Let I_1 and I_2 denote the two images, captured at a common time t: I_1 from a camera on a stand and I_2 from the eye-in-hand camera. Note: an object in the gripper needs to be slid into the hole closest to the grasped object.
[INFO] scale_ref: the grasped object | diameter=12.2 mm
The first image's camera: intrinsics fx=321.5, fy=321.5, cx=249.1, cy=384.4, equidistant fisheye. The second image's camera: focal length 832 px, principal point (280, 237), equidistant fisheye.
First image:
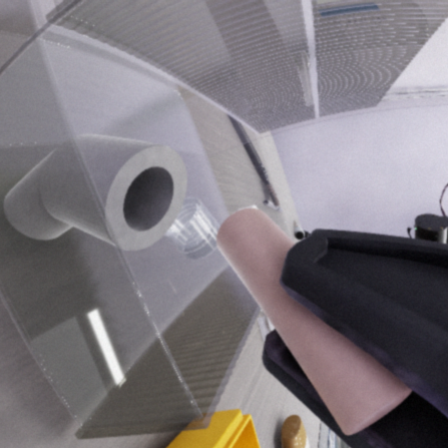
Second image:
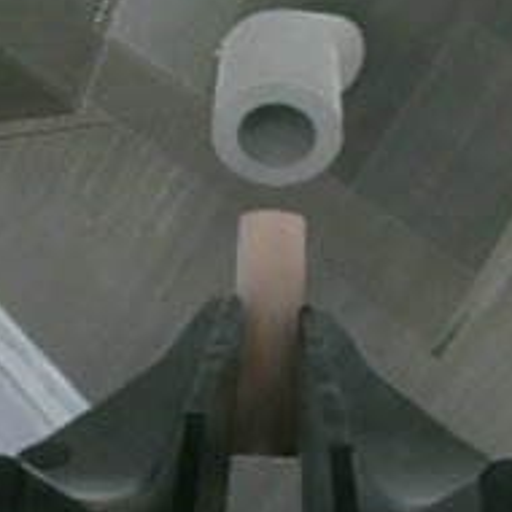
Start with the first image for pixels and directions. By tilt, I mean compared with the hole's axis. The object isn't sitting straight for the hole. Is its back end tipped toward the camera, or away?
Toward
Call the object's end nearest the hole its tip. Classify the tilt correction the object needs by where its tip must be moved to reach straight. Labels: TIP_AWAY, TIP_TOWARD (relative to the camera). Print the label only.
TIP_TOWARD
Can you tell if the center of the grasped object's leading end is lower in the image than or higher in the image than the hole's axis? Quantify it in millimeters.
Higher, 0.5 mm
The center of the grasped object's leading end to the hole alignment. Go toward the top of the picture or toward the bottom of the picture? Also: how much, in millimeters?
Down, 0.5 mm
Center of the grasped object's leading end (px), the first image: (243, 233)
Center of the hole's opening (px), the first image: (150, 199)
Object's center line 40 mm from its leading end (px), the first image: (365, 391)
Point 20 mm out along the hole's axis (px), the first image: (215, 223)
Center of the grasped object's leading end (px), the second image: (272, 220)
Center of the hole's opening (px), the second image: (276, 135)
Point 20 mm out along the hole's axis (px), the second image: (275, 197)
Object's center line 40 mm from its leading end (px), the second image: (264, 436)
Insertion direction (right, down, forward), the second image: [0.01, -0.69, 0.72]
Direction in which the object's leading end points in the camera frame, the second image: [0.03, -0.96, 0.28]
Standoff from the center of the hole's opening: 27.0 mm
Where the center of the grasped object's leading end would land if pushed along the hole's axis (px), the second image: (274, 134)
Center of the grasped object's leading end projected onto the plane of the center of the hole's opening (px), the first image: (150, 197)
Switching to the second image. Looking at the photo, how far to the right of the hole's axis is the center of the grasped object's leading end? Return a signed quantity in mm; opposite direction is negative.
-0.4
